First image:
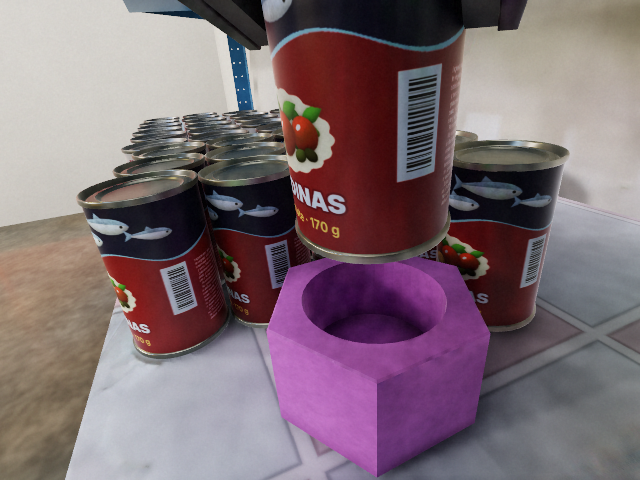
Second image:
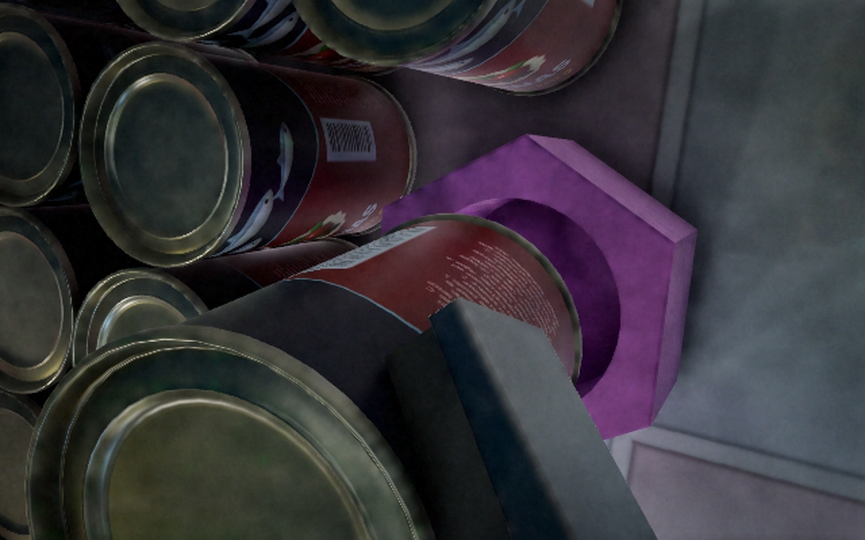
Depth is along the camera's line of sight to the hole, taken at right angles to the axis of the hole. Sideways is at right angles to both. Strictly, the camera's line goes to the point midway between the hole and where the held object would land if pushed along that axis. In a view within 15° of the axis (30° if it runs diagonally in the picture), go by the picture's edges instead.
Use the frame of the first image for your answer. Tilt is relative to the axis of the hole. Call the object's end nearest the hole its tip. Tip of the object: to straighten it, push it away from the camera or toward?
Toward
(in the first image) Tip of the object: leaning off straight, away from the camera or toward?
Away
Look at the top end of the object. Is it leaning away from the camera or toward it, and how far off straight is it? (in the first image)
Toward the camera, 7.2 degrees
